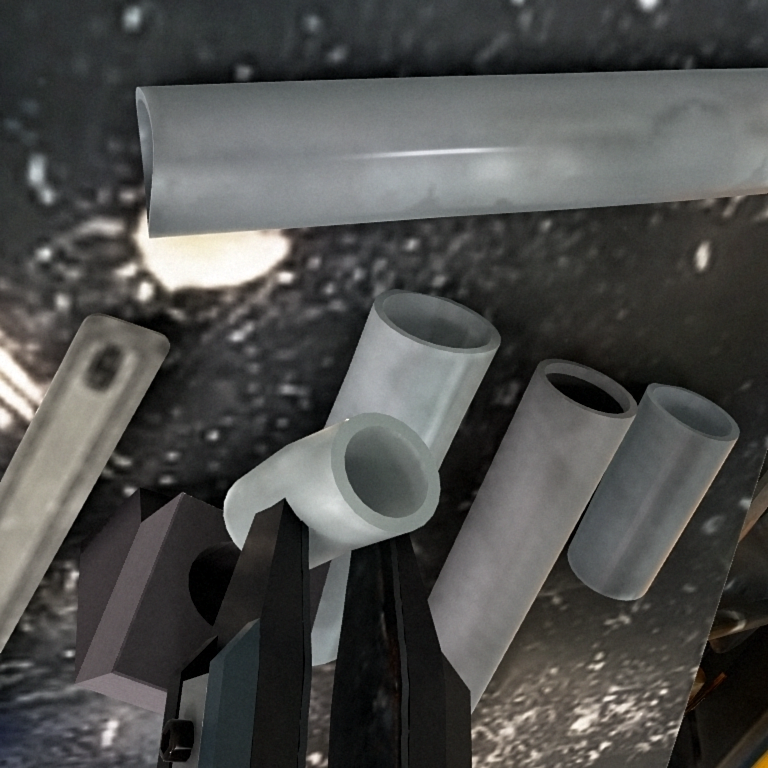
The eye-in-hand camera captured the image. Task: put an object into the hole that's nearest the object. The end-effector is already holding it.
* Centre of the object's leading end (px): [279, 521]
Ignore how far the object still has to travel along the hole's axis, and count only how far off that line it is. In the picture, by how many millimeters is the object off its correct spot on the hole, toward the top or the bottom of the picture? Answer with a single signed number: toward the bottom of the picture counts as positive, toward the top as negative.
-9 mm
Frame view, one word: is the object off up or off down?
up
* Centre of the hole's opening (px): [241, 589]
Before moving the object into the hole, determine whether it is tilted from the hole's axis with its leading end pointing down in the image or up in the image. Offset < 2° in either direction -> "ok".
ok
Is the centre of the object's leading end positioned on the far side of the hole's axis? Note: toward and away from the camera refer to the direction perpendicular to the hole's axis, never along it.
No
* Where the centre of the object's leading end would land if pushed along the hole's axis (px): [215, 555]
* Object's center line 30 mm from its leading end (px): [364, 481]
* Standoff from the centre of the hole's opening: 31 mm
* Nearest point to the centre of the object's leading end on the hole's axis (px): [310, 561]
